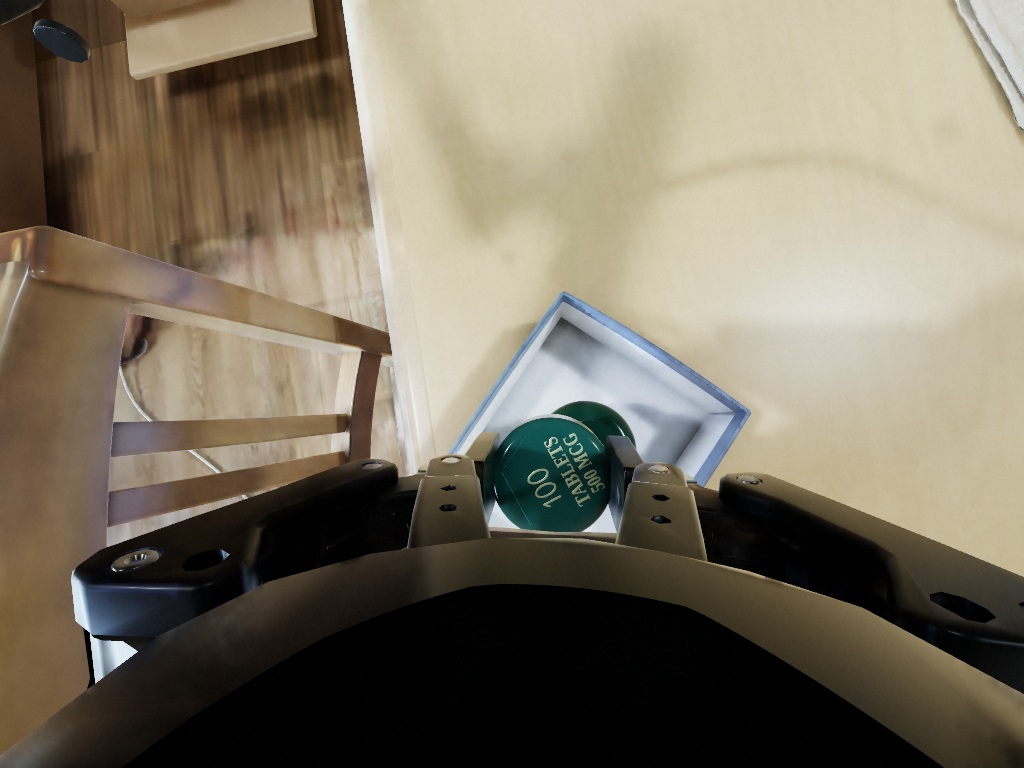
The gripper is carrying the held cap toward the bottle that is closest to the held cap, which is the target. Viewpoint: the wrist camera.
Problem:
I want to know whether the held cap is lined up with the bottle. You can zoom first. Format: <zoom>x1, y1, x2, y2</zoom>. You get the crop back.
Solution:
<zoom>400, 310, 670, 580</zoom>
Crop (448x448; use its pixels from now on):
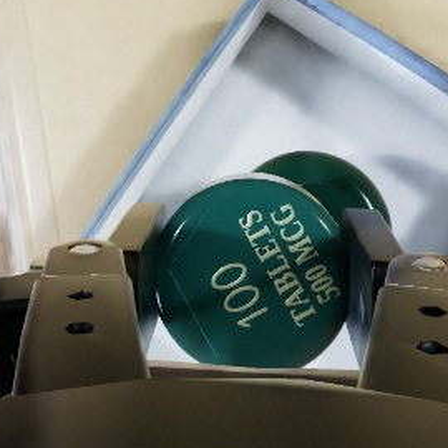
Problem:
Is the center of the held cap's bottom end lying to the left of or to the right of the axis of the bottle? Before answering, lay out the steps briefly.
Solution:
Leading end at (252, 261), bottle at (315, 242)
Gap along the axis ≈ 34.7 mm
Pushed straight on, it lands at (251, 245)
Its miss has a component of 64.4 px left
Scale that way ≈ 3.77 px/mm
Offset = 64.4 / 3.77 = 17.1 mm
Answer: left
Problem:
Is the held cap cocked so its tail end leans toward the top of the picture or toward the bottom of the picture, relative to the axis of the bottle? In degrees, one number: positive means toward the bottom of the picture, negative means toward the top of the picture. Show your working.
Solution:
Leading end at (252, 261)
10 mm back along its center line: (251, 272)
If it were straight, that would be at (252, 267)
The difference has a component of 4.4 px toward the bottom of the picture
At about 4.92 px/mm, that's 4.4 / 4.92 = 0.9 mm
Its tail end leans asin(0.9 / 10) = 5° that way, so its leading end points toward the top of the picture
Answer: 5
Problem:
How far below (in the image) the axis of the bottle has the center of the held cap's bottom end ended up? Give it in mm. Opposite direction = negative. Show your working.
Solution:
Leading end at (252, 261), bottle at (315, 242)
Gap along the axis ≈ 34.7 mm
Pushed straight on, it lands at (251, 245)
Its miss has a component of 4.5 px toward the bottom of the picture
Scale that way ≈ 3.77 px/mm
Offset = 4.5 / 3.77 = 1.2 mm
Answer: 1.2
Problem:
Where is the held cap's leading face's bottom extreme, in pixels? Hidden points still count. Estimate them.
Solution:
(252, 351)
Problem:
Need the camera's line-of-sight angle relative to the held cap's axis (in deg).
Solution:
12 degrees
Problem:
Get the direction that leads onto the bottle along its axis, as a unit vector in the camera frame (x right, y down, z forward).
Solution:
[0.09, 0.07, 0.99]
